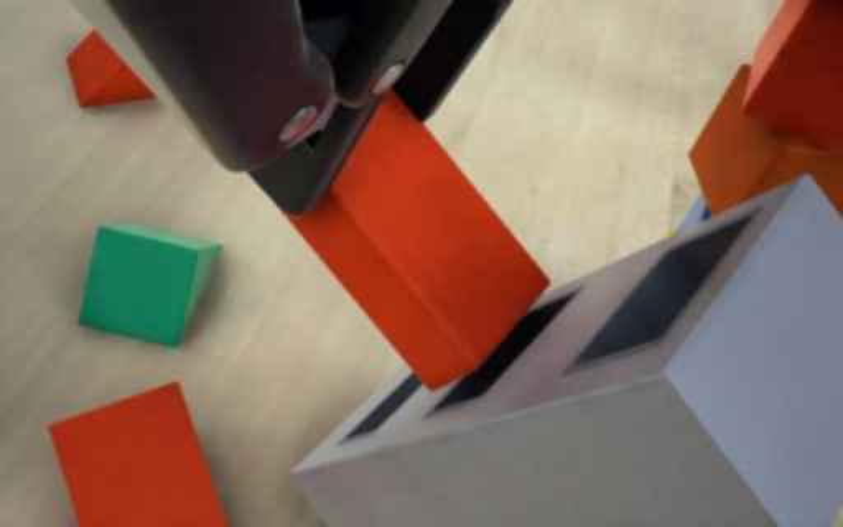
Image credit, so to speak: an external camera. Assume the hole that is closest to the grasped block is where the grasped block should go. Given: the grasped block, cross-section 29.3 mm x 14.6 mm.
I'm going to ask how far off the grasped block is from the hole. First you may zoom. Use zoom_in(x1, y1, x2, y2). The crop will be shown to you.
zoom_in(210, 50, 660, 500)
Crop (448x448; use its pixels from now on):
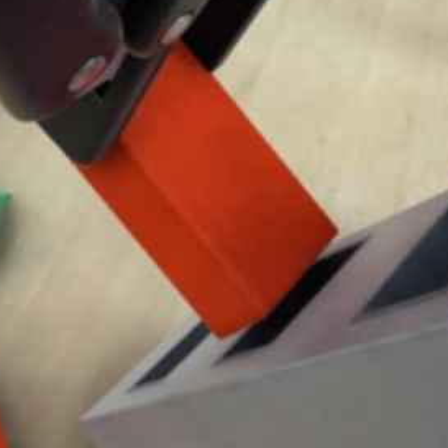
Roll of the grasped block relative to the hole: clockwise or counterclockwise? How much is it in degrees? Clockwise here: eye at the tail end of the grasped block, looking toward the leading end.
7.6 degrees counterclockwise
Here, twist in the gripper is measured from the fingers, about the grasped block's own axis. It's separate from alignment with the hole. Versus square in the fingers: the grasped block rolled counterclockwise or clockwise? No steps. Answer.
Counterclockwise
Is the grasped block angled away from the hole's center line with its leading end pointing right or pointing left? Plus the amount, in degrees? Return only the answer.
1.7 degrees right
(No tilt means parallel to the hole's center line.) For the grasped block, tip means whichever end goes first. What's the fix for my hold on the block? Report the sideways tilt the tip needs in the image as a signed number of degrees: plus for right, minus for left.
-1.7°
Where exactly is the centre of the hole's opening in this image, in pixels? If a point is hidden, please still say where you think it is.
[294, 298]
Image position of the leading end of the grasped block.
[282, 285]
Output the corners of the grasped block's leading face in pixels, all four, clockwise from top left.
[294, 258], [342, 230], [267, 318], [218, 343]
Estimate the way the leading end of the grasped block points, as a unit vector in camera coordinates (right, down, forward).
[0.63, 0.77, 0.04]
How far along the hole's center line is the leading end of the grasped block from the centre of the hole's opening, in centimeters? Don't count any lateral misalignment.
0.34 cm
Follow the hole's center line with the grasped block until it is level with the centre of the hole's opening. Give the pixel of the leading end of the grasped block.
[293, 299]
